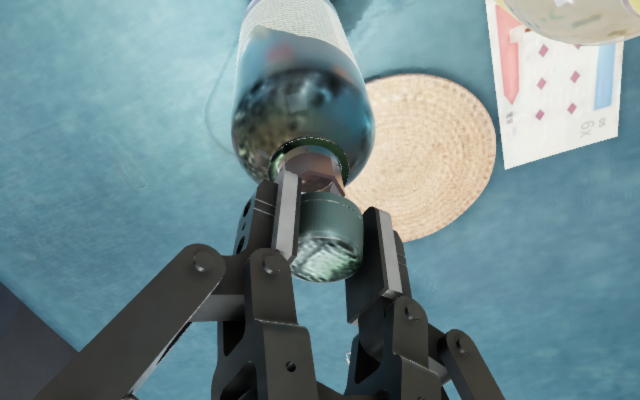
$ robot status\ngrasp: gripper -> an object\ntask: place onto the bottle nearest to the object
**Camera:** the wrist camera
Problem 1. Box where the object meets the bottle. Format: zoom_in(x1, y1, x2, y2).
zoom_in(220, 150, 380, 310)
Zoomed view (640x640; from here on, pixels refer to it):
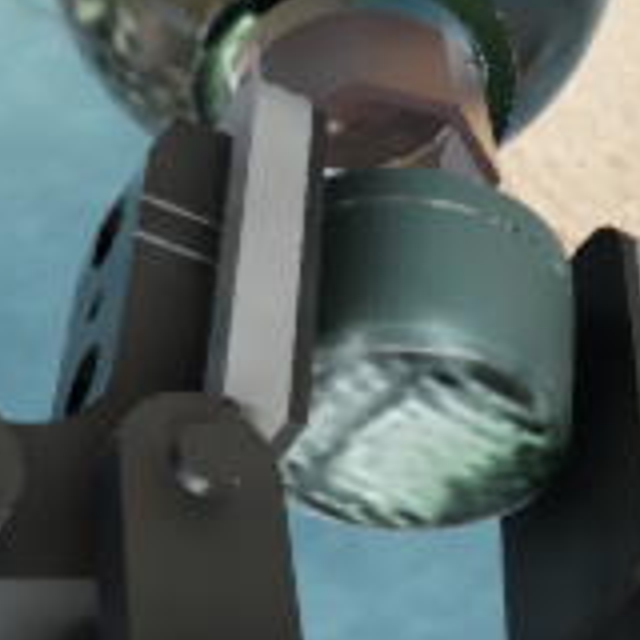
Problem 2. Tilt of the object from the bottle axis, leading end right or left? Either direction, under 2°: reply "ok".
right
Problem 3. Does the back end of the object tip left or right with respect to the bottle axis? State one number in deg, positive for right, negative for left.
-10
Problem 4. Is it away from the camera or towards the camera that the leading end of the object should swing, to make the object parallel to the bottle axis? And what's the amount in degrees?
12° away
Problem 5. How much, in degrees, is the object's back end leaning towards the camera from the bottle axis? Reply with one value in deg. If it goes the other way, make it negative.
-12
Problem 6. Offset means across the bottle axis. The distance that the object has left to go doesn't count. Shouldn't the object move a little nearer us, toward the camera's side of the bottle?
Yes
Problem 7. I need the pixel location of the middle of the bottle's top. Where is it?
[369, 194]
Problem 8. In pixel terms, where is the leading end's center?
[407, 274]
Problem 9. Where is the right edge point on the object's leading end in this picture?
[572, 274]
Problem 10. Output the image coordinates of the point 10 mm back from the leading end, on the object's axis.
[400, 365]
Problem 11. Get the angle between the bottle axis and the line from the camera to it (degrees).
36
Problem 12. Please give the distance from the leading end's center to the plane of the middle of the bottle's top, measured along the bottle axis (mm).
7.6
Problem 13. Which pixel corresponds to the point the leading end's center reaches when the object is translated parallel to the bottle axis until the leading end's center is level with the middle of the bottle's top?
[400, 223]
